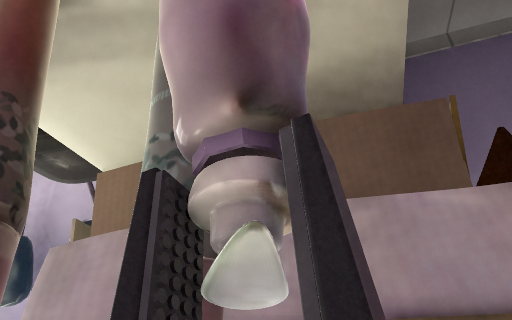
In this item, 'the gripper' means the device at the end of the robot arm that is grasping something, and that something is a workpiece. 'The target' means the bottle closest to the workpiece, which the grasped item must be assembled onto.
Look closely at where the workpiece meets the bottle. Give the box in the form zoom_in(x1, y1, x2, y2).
zoom_in(140, 90, 370, 320)
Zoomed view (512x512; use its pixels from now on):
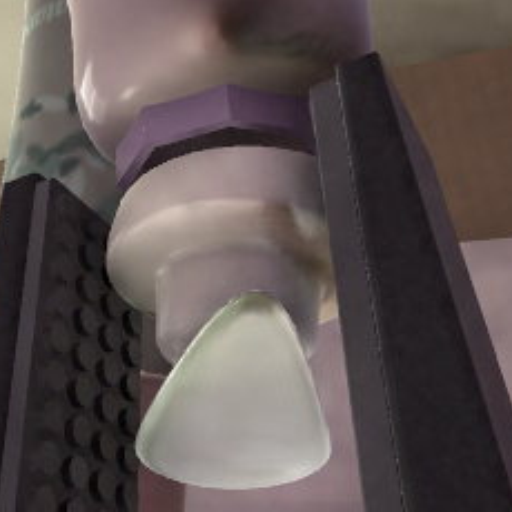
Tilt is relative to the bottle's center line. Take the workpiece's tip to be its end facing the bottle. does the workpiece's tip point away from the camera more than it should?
yes
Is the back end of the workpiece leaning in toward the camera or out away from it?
toward
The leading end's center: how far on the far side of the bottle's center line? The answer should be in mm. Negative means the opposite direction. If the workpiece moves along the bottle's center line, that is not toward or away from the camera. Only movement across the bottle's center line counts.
2
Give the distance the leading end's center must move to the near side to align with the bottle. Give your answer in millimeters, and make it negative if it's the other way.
2
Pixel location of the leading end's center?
x=248, y=222
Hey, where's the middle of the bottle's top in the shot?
x=229, y=179
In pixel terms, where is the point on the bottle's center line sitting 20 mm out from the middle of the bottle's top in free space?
x=243, y=341
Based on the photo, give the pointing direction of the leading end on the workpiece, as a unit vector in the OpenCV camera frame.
[0.00, -0.78, 0.63]
